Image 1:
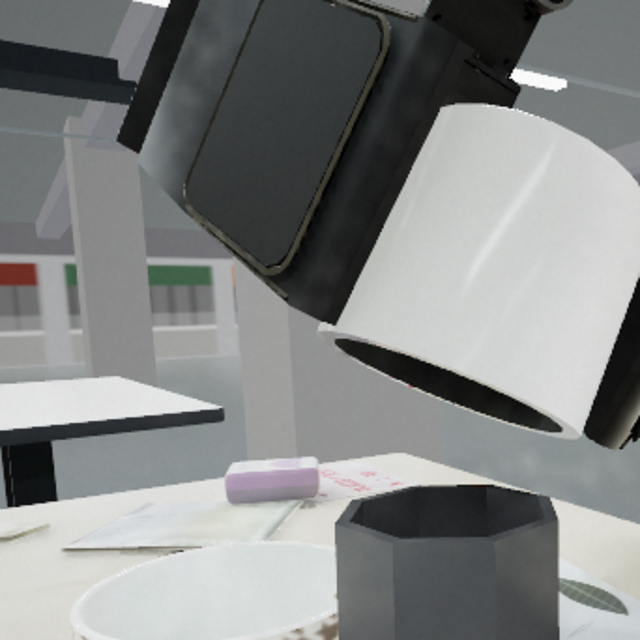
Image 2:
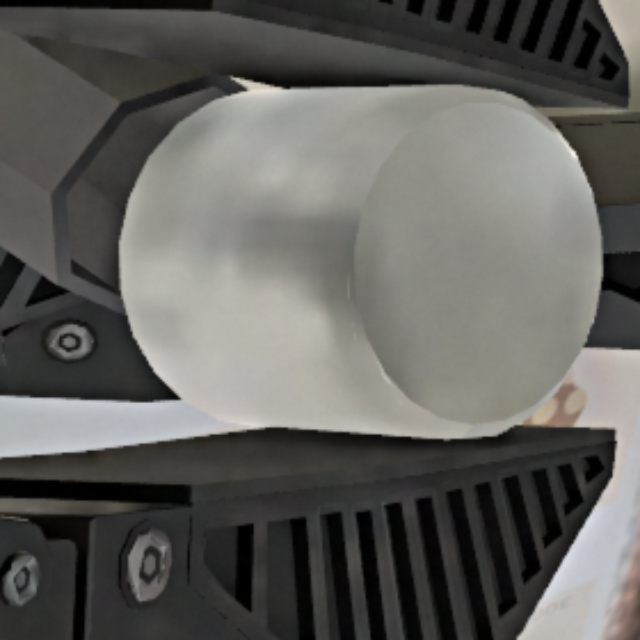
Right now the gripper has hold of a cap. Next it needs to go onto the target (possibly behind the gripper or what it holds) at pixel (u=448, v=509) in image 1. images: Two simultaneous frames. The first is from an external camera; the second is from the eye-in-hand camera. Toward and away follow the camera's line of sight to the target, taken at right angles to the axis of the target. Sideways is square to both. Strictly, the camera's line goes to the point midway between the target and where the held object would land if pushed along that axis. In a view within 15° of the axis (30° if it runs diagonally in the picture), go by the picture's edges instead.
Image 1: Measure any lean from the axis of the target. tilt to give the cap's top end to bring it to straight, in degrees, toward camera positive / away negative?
+12°

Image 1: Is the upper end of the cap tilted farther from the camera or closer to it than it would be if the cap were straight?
farther

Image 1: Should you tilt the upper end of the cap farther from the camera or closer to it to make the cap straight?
closer

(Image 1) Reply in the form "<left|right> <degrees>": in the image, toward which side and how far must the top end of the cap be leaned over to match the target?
left 22

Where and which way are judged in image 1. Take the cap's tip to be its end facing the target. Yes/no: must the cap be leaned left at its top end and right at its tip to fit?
yes

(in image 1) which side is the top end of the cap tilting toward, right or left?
right
